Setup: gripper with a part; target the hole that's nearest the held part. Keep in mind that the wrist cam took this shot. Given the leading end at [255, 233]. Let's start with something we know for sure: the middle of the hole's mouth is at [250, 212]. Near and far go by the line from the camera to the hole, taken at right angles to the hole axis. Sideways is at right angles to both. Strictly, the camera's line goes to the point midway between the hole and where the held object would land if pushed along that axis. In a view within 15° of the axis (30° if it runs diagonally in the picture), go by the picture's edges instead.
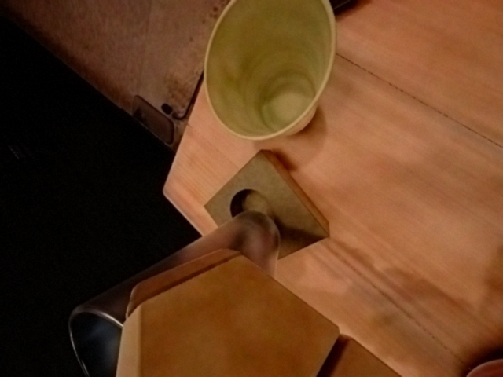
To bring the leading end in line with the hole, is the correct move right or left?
left
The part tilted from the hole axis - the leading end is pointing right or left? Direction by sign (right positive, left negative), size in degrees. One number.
-4
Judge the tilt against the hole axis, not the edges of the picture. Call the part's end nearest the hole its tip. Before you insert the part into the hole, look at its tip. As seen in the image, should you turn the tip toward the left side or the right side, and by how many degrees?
The right side, 4 degrees
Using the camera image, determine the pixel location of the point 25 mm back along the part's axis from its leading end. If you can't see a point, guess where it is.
[245, 248]
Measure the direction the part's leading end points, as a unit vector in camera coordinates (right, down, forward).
[0.35, -0.23, 0.91]
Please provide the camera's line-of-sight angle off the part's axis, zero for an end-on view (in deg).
36°
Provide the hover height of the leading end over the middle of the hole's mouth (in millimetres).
27.1 mm
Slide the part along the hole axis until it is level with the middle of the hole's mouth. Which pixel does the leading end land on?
[265, 221]
